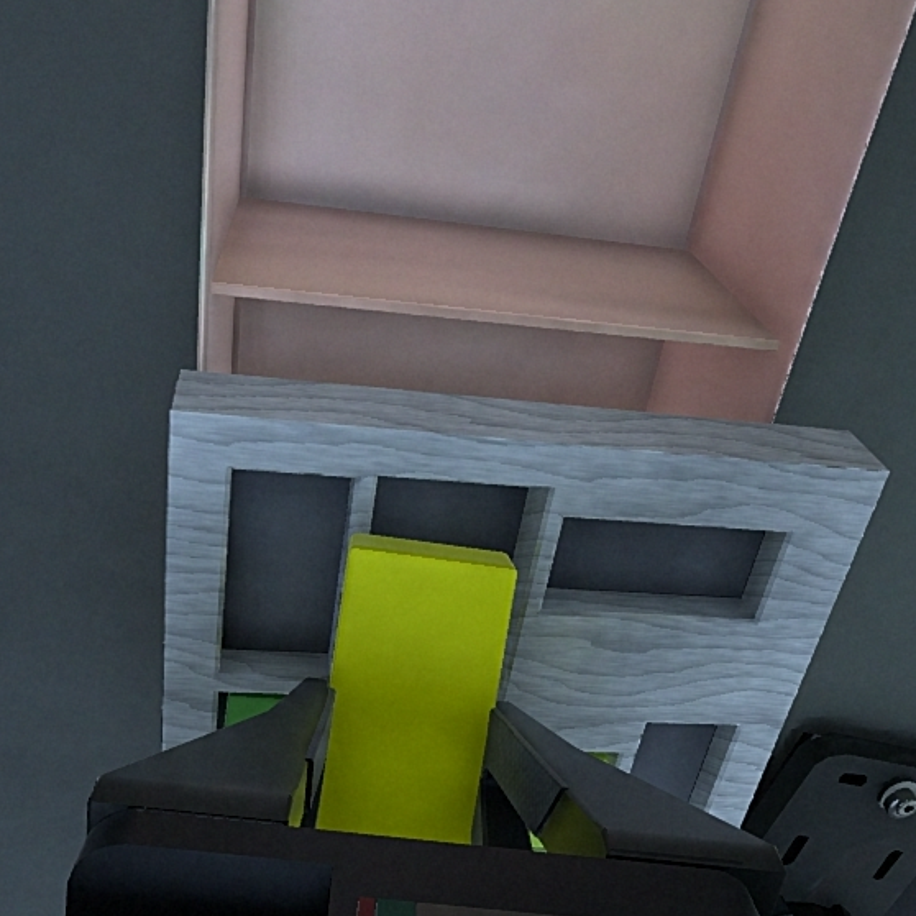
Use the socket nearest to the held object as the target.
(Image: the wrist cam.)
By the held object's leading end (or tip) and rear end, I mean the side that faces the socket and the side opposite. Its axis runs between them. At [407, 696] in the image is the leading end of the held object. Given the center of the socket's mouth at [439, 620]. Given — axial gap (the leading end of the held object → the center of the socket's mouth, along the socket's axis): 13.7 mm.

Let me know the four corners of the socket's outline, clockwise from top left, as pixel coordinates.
[375, 475], [553, 488], [493, 740], [339, 737]

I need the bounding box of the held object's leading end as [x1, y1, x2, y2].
[307, 530, 509, 851]

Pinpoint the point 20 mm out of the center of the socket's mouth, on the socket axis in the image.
[453, 690]

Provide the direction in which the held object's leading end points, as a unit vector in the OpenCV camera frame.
[-0.09, -0.15, 0.98]

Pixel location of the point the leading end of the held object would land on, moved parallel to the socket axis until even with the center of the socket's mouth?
[400, 648]

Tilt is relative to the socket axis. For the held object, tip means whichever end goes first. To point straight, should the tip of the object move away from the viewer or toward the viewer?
toward

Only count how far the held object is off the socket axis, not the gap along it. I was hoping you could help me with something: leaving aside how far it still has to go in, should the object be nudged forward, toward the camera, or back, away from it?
forward

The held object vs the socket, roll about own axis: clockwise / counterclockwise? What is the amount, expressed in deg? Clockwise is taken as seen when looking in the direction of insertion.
1.9° clockwise

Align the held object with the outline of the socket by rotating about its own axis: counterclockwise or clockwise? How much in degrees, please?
1.9° counterclockwise
